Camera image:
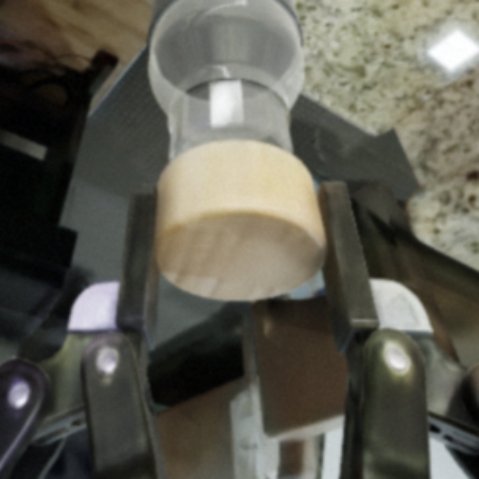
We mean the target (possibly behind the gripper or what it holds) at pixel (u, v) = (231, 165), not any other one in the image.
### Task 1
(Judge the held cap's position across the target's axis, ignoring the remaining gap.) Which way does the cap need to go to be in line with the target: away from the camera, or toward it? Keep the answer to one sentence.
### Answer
It needs to go away from the camera.

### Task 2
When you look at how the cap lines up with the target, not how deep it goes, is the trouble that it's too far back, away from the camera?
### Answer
No

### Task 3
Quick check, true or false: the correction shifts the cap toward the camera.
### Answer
False
